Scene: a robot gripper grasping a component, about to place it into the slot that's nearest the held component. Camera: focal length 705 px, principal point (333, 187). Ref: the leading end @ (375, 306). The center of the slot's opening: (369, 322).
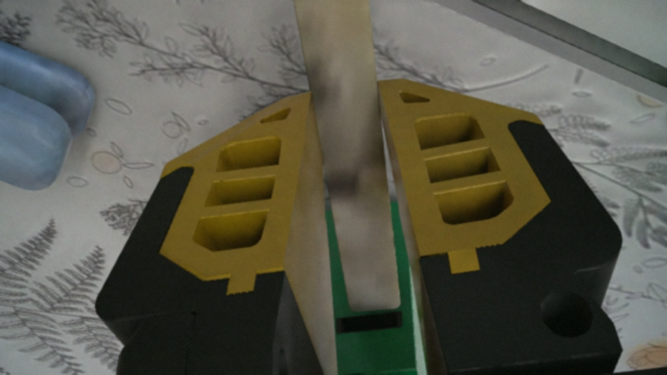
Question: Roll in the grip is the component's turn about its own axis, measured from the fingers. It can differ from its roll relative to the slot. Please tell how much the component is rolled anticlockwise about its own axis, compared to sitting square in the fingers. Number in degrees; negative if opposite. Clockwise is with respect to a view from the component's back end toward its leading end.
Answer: -2
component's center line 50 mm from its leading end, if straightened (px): (338, 169)

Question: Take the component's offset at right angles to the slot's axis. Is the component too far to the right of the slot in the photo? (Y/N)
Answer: Y

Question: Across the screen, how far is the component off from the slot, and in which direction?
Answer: 2.8 mm to the right
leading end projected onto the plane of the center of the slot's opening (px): (377, 314)
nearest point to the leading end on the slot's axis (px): (366, 314)
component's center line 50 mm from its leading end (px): (355, 168)

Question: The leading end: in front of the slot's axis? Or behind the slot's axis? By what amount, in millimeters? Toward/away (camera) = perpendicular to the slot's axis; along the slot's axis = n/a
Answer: behind, 1.9 mm

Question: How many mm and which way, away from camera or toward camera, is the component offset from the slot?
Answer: 1.9 mm away from the camera.
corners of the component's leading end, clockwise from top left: (350, 304), (399, 300), (400, 308), (350, 313)
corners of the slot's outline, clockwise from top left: (341, 318), (396, 312), (397, 326), (340, 332)

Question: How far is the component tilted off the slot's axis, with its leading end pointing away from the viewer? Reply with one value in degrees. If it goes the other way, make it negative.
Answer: 1

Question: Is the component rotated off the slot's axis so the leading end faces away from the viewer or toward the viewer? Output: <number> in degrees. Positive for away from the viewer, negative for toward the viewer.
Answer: 1

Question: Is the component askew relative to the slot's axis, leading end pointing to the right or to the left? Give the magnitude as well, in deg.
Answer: left, 4°

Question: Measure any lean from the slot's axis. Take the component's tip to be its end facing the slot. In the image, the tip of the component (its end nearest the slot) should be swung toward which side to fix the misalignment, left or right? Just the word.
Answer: right
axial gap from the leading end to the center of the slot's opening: 3.6 mm
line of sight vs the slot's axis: 38°
